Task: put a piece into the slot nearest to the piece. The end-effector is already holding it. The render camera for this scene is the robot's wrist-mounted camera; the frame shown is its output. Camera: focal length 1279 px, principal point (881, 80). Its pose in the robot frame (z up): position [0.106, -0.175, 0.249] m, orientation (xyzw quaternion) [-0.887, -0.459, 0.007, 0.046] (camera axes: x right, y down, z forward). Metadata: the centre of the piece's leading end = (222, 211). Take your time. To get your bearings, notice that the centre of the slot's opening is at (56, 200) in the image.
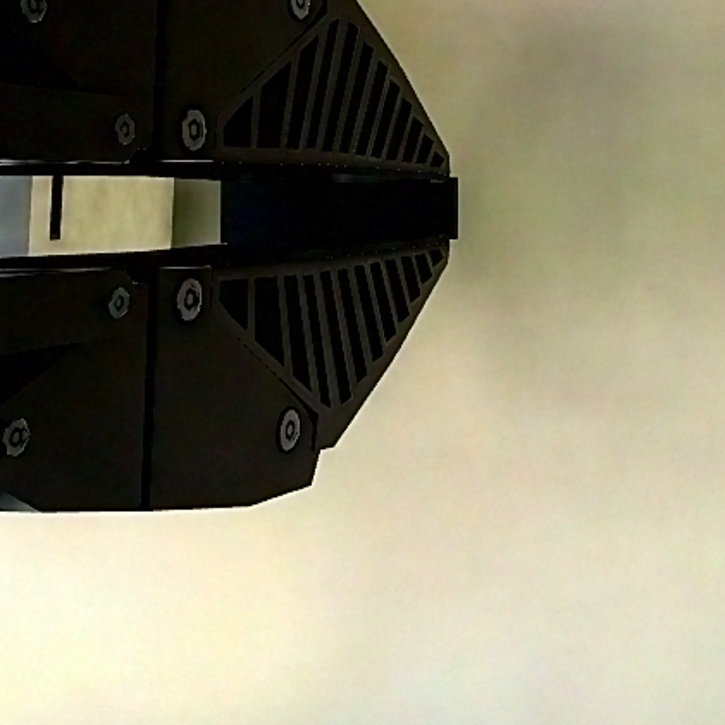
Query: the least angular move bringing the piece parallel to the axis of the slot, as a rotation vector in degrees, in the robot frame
[-3, 2, -1]
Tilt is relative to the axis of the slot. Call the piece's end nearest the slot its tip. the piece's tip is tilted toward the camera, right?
no
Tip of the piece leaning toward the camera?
No
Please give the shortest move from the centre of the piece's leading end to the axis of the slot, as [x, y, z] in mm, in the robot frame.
[-1.4, 1.0, -3.8]
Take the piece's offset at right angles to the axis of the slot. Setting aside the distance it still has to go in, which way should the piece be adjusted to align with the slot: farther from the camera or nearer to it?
Farther
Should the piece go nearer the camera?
No
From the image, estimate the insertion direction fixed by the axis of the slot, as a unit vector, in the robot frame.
[-0.58, -0.82, 0.00]
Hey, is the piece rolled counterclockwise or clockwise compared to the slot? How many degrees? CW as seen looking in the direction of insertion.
Counterclockwise, 1.4°
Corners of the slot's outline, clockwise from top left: (53, 167), (63, 167), (59, 234), (50, 234)
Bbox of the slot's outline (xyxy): [50, 167, 63, 234]
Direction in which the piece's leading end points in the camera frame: [-1.00, 0.02, 0.03]
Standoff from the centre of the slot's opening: 28 mm
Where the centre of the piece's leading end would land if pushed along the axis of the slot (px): (41, 212)
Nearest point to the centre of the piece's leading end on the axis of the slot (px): (234, 200)
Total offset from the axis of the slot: 4 mm
